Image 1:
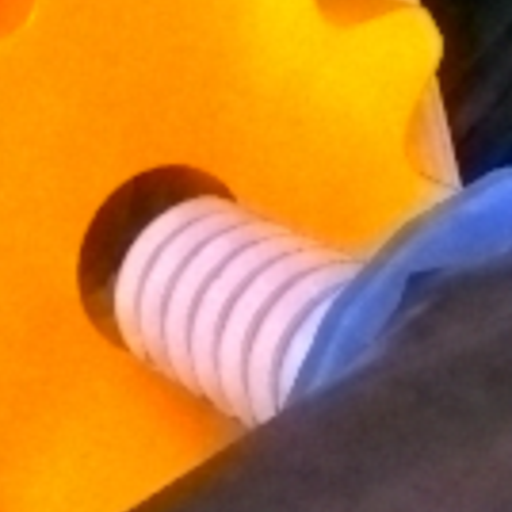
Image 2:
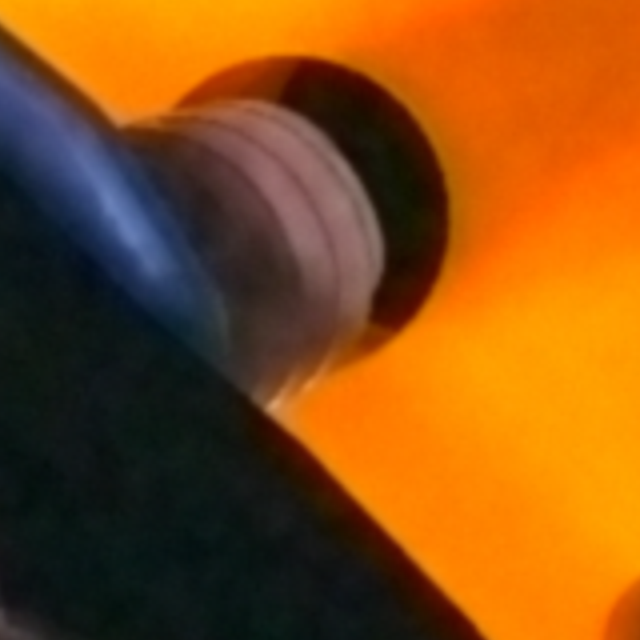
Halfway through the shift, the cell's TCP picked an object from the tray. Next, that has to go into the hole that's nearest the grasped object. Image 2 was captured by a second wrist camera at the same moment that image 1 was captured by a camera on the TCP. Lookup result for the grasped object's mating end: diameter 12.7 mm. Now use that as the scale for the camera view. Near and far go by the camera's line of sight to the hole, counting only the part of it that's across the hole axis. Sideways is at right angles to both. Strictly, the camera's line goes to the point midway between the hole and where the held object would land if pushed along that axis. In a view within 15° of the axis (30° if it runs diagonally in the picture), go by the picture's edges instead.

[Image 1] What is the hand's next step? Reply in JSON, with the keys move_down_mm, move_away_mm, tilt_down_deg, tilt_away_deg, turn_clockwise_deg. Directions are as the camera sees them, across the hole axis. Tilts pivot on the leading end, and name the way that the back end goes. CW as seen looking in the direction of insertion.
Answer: {"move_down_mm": 0.0, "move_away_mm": 0.3, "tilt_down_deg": 0, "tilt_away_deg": 5, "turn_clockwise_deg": 0}
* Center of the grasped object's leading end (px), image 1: (188, 272)
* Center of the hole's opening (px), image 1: (165, 260)
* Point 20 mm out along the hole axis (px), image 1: (317, 341)
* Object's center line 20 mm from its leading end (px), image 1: (323, 343)
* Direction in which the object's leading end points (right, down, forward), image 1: [-0.44, -0.10, 0.89]
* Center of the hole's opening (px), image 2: (289, 212)
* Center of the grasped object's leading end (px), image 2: (261, 224)
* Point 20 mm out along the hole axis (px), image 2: (139, 254)
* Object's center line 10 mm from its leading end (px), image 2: (172, 261)
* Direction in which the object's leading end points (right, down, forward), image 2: [0.54, -0.09, 0.84]
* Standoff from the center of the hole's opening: 3.6 mm
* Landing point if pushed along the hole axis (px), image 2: (286, 217)
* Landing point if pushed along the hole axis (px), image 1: (163, 259)
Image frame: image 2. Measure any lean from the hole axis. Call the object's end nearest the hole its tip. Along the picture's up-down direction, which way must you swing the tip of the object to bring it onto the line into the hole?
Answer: Downward
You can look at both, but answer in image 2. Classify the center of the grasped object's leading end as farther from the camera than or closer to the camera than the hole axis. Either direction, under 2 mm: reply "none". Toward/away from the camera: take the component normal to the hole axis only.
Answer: none
